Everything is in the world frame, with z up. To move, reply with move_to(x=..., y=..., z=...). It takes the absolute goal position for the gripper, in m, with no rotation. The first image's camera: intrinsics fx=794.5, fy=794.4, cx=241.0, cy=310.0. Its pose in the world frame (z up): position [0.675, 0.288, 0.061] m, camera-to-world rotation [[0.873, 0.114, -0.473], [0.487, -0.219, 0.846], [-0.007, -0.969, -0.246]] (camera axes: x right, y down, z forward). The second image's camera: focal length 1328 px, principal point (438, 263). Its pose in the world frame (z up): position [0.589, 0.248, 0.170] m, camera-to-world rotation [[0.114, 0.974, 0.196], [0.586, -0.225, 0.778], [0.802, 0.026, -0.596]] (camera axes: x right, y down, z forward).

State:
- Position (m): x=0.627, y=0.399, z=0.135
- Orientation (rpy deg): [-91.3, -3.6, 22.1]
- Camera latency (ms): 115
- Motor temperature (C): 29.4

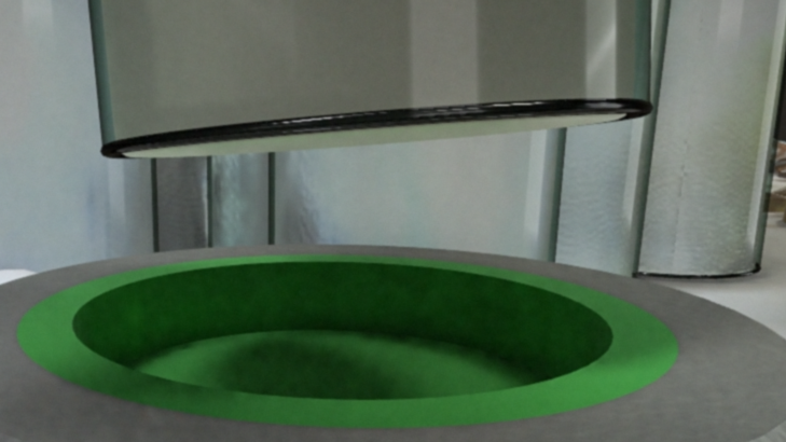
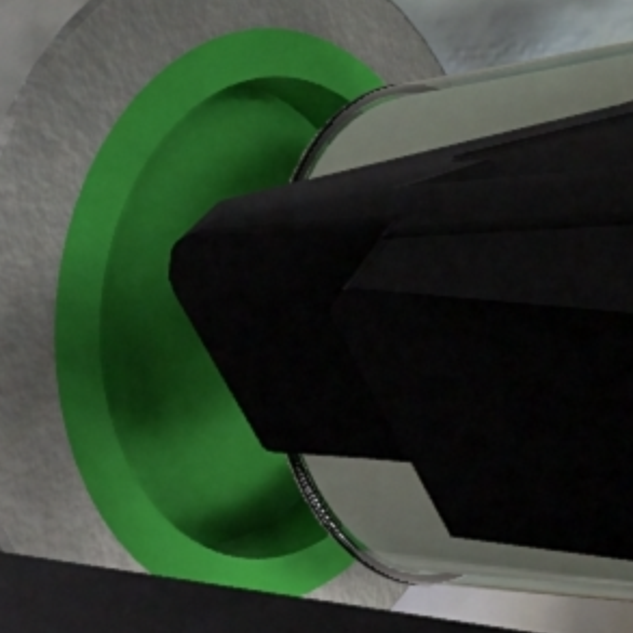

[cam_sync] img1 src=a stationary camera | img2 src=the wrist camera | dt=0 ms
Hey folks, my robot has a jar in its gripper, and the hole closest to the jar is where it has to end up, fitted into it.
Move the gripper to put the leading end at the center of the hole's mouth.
move_to(x=0.625, y=0.395, z=0.112)
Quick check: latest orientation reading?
[-91.3, -3.6, 22.1]
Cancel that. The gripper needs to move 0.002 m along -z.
move_to(x=0.627, y=0.399, z=0.133)
